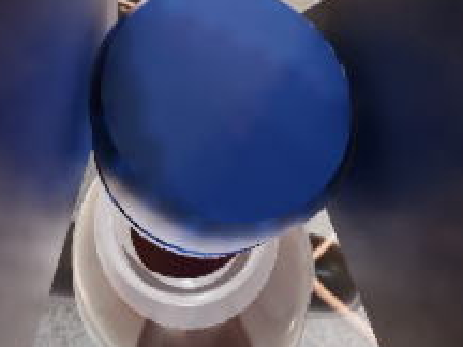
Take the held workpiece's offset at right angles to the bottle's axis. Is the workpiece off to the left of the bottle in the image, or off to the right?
It's off to the right.

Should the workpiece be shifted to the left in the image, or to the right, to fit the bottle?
It should be shifted to the left.

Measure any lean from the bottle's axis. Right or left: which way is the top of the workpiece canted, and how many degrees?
Right, 8 degrees

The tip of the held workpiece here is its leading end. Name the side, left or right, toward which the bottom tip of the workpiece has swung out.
left

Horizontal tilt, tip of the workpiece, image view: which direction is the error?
Left

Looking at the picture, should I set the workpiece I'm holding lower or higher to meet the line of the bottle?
lower

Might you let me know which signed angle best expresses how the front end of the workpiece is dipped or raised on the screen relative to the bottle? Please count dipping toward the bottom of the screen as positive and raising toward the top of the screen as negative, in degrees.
-3°
